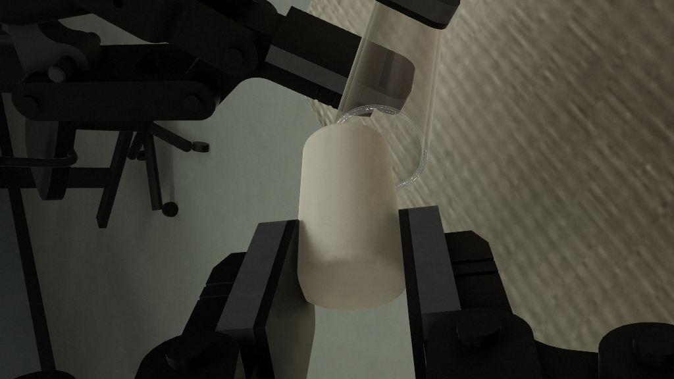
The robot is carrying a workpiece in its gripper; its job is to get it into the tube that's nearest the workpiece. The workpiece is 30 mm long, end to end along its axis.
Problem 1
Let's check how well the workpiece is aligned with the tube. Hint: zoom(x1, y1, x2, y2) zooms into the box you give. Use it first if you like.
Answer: zoom(180, 50, 480, 350)
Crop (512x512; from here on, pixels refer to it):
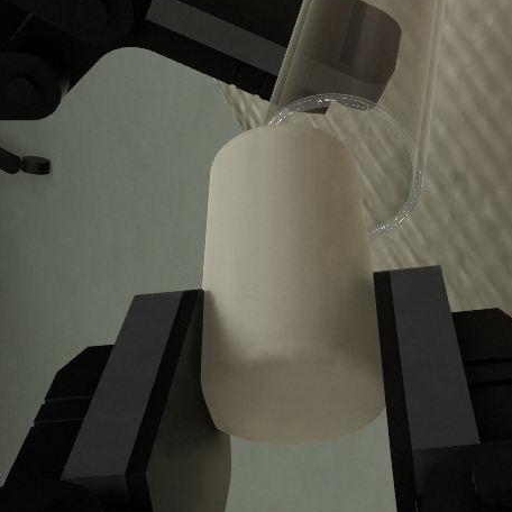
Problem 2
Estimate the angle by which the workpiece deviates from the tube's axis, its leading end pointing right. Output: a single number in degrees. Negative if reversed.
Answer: -14
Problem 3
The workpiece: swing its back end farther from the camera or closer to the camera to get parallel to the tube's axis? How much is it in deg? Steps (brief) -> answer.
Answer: Leading end at (283, 166)
30 mm back along its center line: (293, 405)
If it were straight, that would be at (233, 337)
The difference has a component of 64.7 px farther from the camera
At about 7.79 px/mm, that's 64.7 / 7.79 = 8.3 mm
Its back end leans asin(8.3 / 30) = 16° that way, so its leading end points closer to the camera
Answer: closer, 16 degrees
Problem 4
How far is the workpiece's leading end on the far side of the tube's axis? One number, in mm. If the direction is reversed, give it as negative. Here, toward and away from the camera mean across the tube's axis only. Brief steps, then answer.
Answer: Leading end at (283, 166), tube at (336, 175)
Gap along the axis ≈ 4.4 mm
Pushed straight in, it lands at (289, 146)
Its miss has a component of 15.9 px closer to the camera
Scale that way ≈ 7.35 px/mm
Offset = 15.9 / 7.35 = 2.2 mm
Answer: -2.2
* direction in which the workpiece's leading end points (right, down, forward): [-0.02, -0.81, 0.59]
